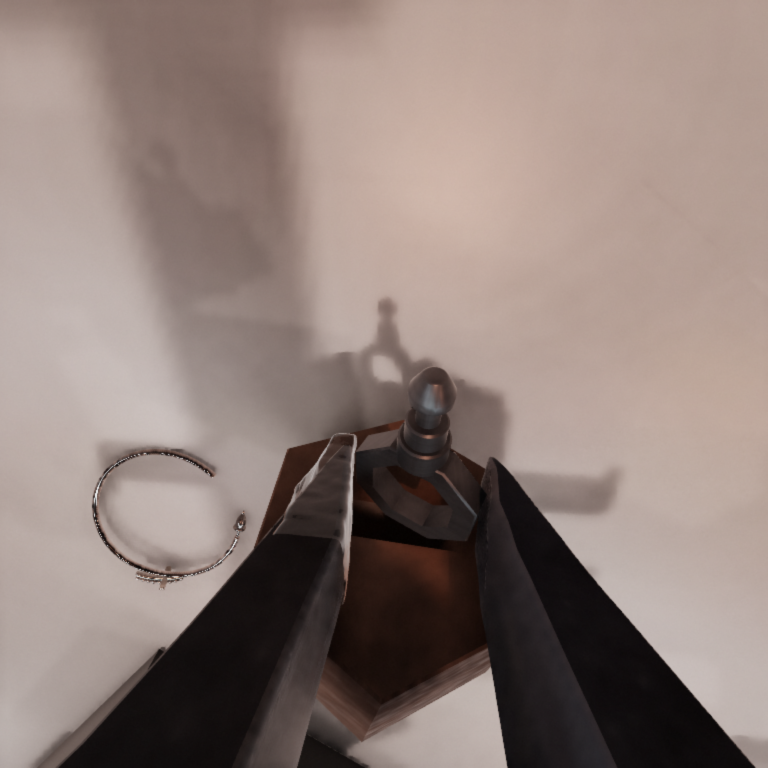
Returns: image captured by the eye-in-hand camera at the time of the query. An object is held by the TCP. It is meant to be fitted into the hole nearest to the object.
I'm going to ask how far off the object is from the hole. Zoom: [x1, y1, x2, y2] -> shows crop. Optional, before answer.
[250, 260, 580, 590]
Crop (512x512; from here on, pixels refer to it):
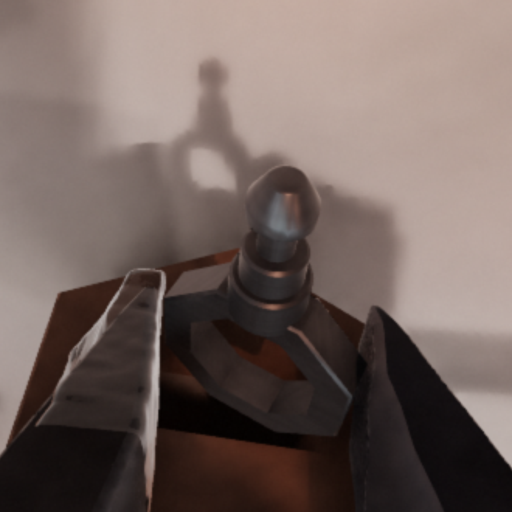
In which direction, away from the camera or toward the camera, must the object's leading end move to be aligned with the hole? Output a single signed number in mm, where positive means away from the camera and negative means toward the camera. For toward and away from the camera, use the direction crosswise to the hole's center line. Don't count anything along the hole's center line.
2.3
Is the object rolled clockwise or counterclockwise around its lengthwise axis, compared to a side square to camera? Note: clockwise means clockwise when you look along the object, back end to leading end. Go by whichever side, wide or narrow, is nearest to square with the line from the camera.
clockwise
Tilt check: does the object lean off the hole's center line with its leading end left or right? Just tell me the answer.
right
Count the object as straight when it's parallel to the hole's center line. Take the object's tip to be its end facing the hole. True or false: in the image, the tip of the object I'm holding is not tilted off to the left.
True
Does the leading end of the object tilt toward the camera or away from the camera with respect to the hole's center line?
away
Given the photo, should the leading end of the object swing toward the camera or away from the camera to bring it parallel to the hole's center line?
toward
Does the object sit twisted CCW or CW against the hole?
It sits twisted 25° CW.
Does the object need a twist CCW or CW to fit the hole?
It needs a 25° twist CCW.
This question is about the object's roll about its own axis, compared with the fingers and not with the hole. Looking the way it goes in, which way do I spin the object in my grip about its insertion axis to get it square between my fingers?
Counterclockwise
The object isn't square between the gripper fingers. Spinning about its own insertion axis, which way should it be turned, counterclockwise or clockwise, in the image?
counterclockwise
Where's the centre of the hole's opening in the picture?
[225, 408]
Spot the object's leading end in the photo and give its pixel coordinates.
[250, 398]
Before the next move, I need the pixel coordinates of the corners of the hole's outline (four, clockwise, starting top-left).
[135, 367], [319, 396], [321, 453], [124, 422]
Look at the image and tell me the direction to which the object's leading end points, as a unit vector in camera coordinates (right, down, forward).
[-0.03, 0.69, 0.72]
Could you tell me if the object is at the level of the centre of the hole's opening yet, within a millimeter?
no
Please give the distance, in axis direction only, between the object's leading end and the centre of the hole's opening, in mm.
7.5
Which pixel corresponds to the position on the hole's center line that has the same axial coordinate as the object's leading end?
[235, 375]
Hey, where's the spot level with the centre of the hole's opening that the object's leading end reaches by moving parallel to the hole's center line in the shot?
[240, 431]
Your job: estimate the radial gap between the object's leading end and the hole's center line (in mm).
3.4
